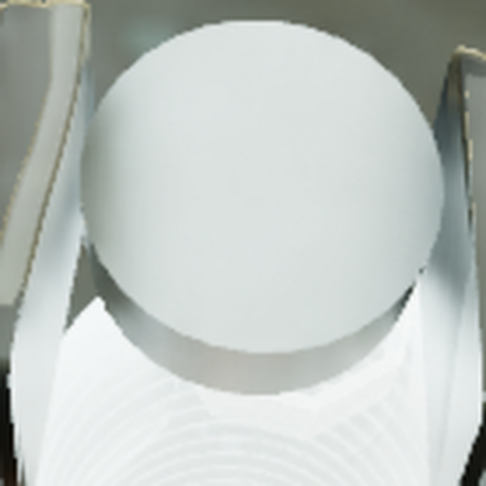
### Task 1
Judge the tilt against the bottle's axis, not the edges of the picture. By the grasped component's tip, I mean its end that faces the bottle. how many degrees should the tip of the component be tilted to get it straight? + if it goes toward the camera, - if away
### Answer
+3°

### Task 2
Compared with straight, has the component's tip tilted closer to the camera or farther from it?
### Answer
Farther from the camera.

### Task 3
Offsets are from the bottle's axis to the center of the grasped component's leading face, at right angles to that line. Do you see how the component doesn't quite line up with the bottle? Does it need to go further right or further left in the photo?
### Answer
It needs to go further right.

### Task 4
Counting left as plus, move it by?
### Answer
-4.4 mm

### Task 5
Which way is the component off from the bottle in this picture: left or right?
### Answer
left
